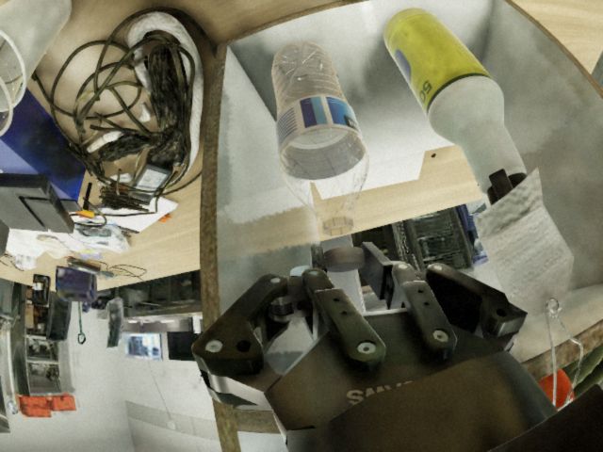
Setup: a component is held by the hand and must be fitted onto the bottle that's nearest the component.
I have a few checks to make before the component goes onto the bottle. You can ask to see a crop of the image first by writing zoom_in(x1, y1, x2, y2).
zoom_in(300, 200, 400, 300)
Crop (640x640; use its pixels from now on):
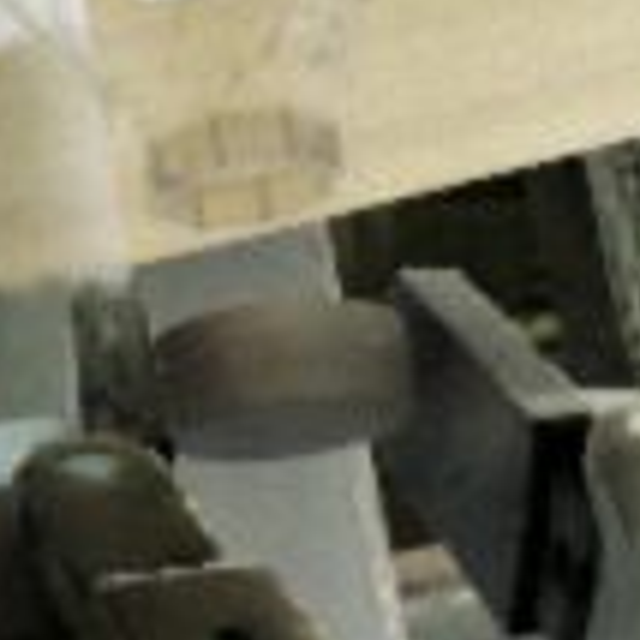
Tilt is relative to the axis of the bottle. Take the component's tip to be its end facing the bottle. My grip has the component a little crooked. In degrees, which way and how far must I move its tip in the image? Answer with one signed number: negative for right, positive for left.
4°
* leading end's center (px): (273, 340)
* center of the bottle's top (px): (246, 197)
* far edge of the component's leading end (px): (279, 375)
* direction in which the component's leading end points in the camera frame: [-0.07, -0.92, 0.40]
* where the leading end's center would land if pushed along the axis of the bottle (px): (245, 196)
